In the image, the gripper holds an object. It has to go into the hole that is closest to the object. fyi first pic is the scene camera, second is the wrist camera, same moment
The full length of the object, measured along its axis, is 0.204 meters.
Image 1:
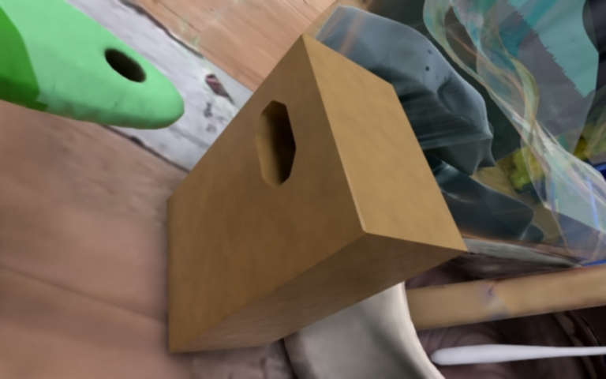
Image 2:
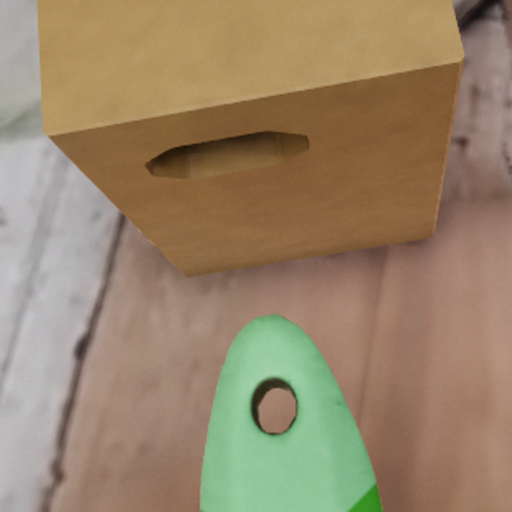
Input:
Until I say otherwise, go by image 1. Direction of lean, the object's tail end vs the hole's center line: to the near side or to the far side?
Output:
Near side
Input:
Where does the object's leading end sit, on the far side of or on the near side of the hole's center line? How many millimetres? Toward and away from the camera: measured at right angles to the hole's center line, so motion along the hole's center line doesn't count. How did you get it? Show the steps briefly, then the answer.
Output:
Image 1: leading end at [180, 111], hole at [274, 142]
Image 2: leading end at [266, 318], hole at [227, 156]
Let g be the gap along the axis, d the offset away from image 1's camera, and s the offset downward in image 1
s ≈ 0.2 mm
In image 1 it looks 23.6 mm out along the axis: 0.85 g + 0.53 d = 23.6
In image 2 it looks 3.0 mm across the axis (right is positive): -0.64 d + 0.77 s = 3.0
Solving: g = 30.5 mm, d = -4.4 mm
Final answer: 4.4 mm to the near side
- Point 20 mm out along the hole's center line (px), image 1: [213, 122]
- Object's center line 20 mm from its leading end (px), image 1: [92, 71]
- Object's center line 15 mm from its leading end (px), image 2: [278, 408]
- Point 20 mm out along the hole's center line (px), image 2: [241, 263]
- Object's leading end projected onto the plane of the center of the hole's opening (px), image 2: [243, 147]
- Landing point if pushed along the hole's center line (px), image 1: [281, 145]
